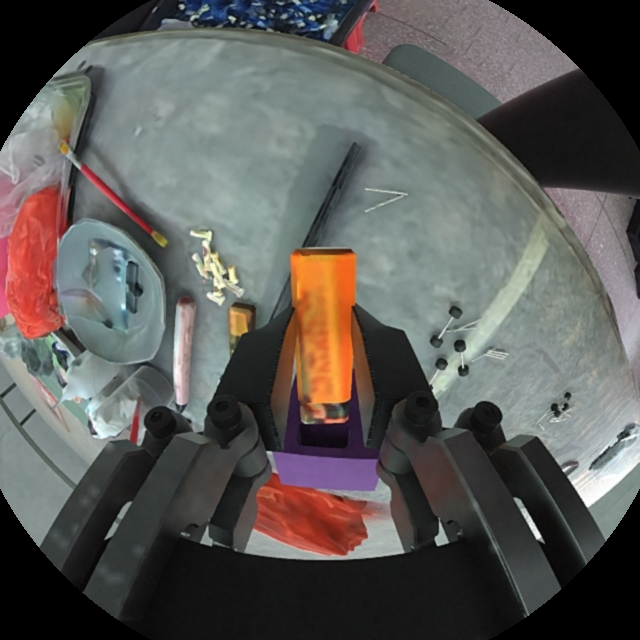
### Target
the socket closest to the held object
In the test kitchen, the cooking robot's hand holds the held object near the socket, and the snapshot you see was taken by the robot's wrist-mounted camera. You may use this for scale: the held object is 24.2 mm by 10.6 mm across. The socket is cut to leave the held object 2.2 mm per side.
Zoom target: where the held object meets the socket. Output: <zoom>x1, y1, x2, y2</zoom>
<zoom>210, 220, 450, 460</zoom>
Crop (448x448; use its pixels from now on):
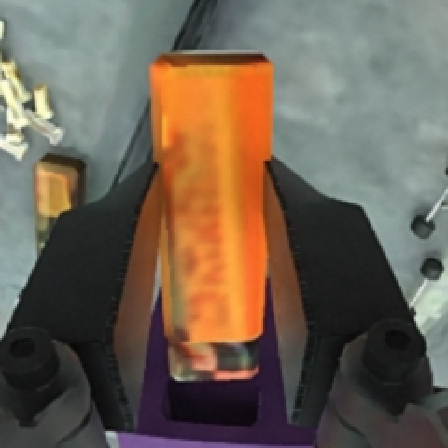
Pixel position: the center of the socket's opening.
(211, 403)
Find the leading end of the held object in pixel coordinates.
(213, 371)
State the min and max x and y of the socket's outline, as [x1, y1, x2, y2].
[160, 380, 260, 426]
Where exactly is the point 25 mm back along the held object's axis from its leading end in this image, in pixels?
(213, 296)
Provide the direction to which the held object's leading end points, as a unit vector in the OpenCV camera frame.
[0.01, 0.94, 0.35]
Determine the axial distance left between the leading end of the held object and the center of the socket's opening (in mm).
14 mm
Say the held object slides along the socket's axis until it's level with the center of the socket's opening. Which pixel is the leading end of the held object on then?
(213, 402)
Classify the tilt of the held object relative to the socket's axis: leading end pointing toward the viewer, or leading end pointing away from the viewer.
toward
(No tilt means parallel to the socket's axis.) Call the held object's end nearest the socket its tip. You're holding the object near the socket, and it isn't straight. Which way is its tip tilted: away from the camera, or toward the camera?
toward
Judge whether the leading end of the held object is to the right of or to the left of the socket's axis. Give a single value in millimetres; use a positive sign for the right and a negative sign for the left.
1
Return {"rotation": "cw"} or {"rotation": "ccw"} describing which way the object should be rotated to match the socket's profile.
{"rotation": "cw"}
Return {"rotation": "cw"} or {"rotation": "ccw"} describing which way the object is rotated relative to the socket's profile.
{"rotation": "ccw"}
